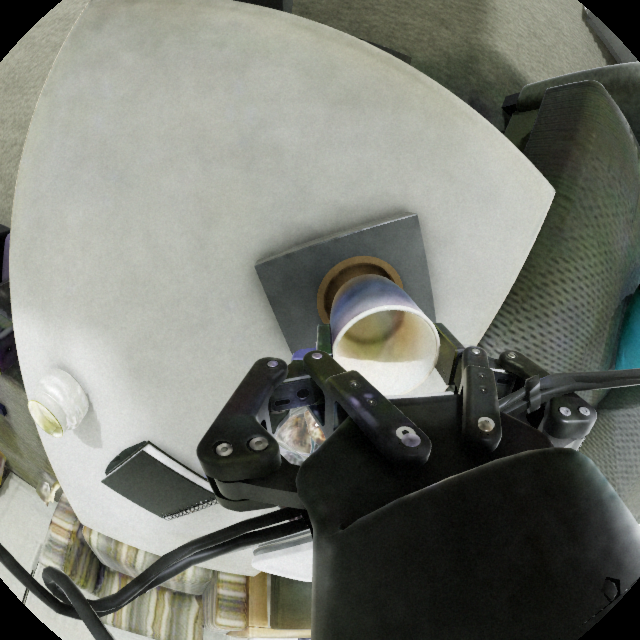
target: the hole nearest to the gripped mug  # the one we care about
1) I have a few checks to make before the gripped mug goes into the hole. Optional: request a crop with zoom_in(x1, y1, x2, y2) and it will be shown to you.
zoom_in(290, 220, 470, 400)
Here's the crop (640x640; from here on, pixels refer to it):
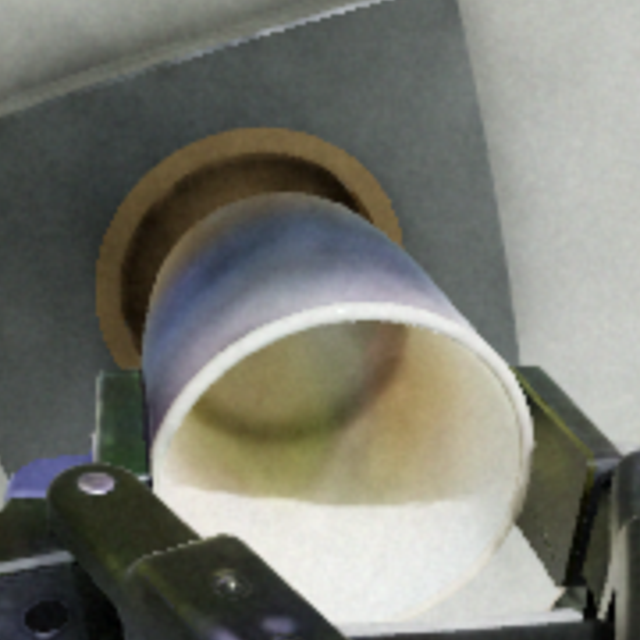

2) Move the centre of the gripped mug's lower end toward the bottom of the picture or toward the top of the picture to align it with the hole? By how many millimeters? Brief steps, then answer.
Leading end at (277, 313), hole at (255, 284)
Gap along the axis ≈ 19.2 mm
Pushed straight in, it lands at (256, 281)
Its miss has a component of 3.6 px toward the top of the picture
Scale that way ≈ 4.14 px/mm
Offset = 3.6 / 4.14 = 0.9 mm
=> Down, 0.9 mm

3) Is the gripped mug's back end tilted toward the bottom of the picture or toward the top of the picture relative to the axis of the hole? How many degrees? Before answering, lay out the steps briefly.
Leading end at (277, 313)
50 mm back along its center line: (325, 437)
If it were straight, that would be at (350, 430)
The difference has a component of 6.1 px toward the bottom of the picture
At about 5.32 px/mm, that's 6.1 / 5.32 = 1.1 mm
Its back end leans asin(1.1 / 50) = 1° that way, so its leading end points toward the top of the picture
=> Down, 1°

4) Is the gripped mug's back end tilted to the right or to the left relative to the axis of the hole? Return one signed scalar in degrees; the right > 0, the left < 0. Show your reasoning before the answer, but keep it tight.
Leading end at (277, 313)
50 mm back along its center line: (325, 437)
If it were straight, that would be at (350, 430)
The difference has a component of 24.2 px to the left
At about 5.73 px/mm, that's 24.2 / 5.73 = 4.2 mm
Its back end leans asin(4.2 / 50) = 5° that way, so its leading end points to the right
=> -5
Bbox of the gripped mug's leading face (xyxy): [149, 191, 401, 425]
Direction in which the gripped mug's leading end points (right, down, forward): [-0.01, -0.44, 0.90]
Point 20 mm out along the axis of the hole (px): (276, 319)
